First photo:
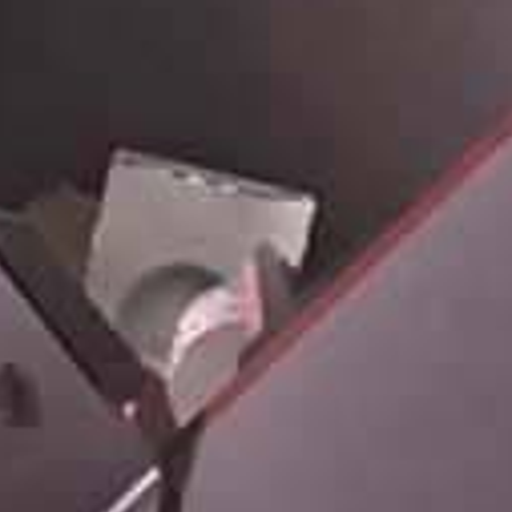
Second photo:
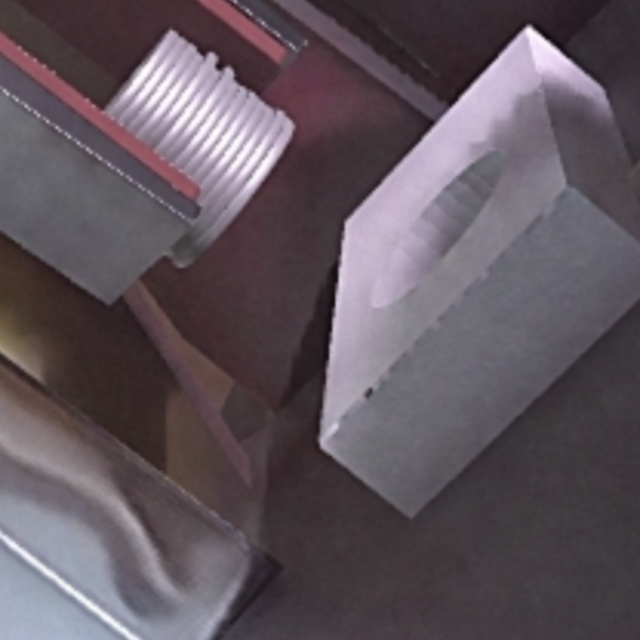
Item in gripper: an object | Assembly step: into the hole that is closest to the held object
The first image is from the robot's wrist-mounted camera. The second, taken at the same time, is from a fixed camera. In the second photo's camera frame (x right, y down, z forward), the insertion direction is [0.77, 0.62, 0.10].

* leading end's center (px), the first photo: [239, 347]
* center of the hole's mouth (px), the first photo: [178, 322]
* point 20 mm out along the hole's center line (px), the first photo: [170, 353]
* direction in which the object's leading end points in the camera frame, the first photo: [-0.04, -0.14, 0.99]
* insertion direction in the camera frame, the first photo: [-0.02, -0.14, 0.99]
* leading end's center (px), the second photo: [237, 195]
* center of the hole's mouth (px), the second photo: [437, 227]
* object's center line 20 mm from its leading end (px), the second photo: [121, 104]
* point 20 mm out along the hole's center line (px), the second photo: [326, 136]
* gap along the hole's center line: 0.025 m
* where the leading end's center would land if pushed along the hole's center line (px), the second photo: [375, 308]
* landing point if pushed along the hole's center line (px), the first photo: [240, 309]
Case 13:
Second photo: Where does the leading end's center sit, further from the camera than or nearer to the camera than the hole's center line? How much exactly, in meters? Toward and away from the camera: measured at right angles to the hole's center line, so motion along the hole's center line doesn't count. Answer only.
nearer, 0.002 m
